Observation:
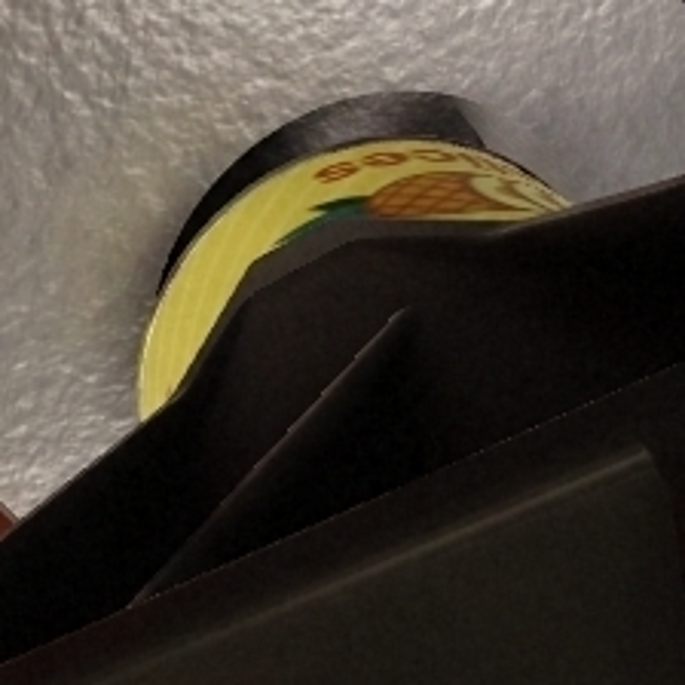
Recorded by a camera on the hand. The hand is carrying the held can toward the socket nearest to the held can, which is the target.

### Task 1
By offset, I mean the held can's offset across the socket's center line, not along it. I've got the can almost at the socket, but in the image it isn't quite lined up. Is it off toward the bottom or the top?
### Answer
bottom

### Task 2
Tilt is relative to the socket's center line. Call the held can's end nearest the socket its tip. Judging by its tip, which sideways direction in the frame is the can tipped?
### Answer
Right

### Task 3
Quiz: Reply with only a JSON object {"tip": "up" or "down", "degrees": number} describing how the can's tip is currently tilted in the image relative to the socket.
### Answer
{"tip": "up", "degrees": 2}

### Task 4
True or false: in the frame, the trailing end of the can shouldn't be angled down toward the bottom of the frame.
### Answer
True

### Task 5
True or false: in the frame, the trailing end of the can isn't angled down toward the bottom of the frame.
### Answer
False

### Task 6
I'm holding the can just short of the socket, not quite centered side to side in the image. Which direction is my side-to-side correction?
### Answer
Rightward.

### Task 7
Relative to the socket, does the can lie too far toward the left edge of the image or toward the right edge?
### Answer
It lies too far toward the left edge.

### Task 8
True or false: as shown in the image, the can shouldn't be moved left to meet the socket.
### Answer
True
